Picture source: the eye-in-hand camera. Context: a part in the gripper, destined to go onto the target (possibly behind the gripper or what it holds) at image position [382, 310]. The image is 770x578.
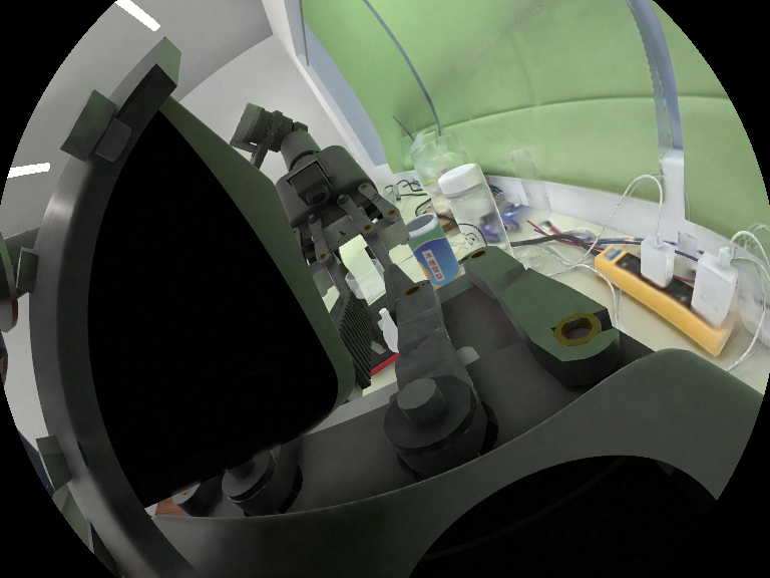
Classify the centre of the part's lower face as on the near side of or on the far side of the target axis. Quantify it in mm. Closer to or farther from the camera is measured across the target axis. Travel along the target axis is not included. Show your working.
Leading end at (376, 295), target at (382, 310)
Gap along the axis ≈ 13.4 mm
Pushed straight on, it lands at (388, 313)
Its miss has a component of 5.7 px to the near side
Scale that way ≈ 0.9 px/mm
Offset = 5.7 / 0.9 = 6.3 mm
Answer: Near side, 6.3 mm
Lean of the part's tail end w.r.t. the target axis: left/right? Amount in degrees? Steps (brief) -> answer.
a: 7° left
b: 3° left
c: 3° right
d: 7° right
Leading end at (376, 295)
10 mm back along its center line: (367, 280)
If it were straight, that would be at (366, 280)
The difference has a component of 1.2 px right
At about 1.95 px/mm, that's 1.2 / 1.95 = 0.6 mm
Its tail end leans asin(0.6 / 10) = 3° that way, so its leading end points left
Answer: c
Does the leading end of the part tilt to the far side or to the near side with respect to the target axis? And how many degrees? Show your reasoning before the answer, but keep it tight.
Leading end at (376, 295)
10 mm back along its center line: (367, 280)
If it were straight, that would be at (366, 280)
The difference has a component of 0.2 px to the near side
At about 0.75 px/mm, that's 0.2 / 0.75 = 0.3 mm
Its tail end leans asin(0.3 / 10) = 2° that way, so its leading end points to the far side
Answer: Far side, 2°
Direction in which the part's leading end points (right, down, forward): [0.43, 0.78, 0.46]
